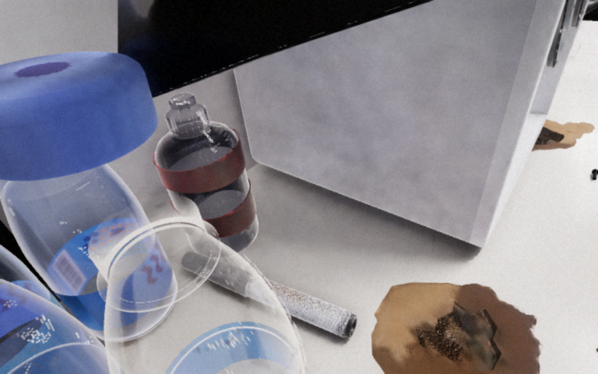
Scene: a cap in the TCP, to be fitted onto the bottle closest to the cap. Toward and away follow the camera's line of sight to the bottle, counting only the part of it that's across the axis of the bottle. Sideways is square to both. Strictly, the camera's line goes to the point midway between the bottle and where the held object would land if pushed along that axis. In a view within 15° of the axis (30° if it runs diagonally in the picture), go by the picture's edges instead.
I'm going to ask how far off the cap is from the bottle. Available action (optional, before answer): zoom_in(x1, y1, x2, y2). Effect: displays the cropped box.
zoom_in(0, 4, 370, 374)
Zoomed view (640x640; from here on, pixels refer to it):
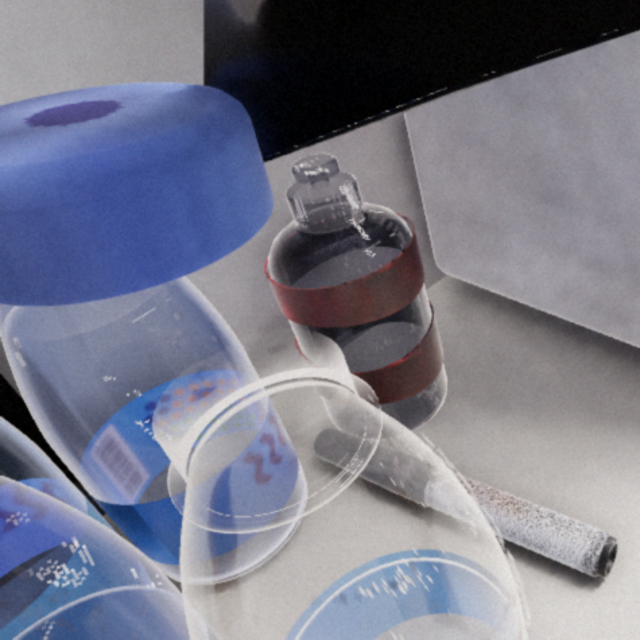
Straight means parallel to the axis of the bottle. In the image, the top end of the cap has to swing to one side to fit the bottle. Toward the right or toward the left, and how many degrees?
Toward the left, 4°
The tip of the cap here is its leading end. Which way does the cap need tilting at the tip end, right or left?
Right
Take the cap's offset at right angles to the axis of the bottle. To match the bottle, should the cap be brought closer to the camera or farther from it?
Farther
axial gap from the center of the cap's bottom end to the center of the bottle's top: 38.5 mm
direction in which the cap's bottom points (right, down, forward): [0.03, 0.81, 0.59]
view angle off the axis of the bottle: 49°
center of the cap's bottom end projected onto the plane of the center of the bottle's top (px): (254, 451)
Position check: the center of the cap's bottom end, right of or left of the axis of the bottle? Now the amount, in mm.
3.8 mm left
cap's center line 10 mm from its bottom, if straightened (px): (83, 145)
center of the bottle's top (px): (277, 436)
